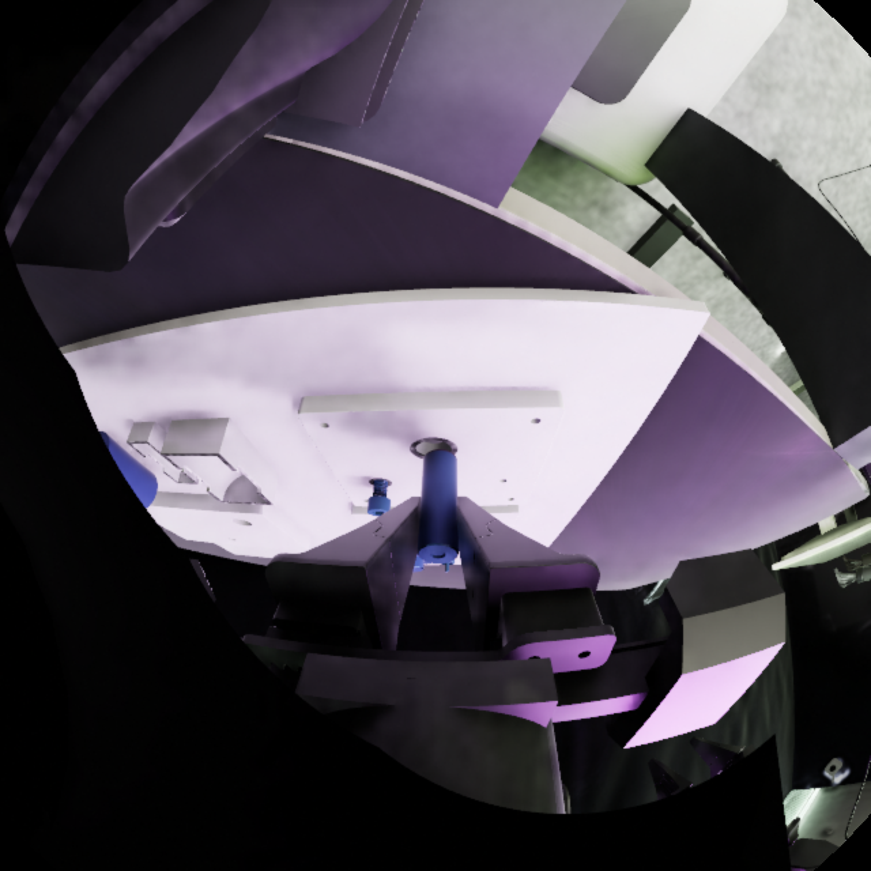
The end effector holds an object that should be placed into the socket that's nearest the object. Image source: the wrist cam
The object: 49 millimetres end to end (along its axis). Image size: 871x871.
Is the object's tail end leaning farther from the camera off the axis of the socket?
No

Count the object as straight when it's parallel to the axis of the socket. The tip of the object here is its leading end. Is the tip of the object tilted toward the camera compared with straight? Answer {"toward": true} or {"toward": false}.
{"toward": false}
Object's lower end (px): (440, 460)
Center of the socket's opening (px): (433, 449)
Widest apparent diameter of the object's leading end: 34 px
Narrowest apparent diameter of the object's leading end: 23 px
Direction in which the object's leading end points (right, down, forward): [0.03, -0.69, 0.72]

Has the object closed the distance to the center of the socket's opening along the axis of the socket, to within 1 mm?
No
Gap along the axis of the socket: 5.8 mm
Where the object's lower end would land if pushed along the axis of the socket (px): (440, 449)
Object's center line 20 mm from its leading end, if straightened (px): (440, 501)
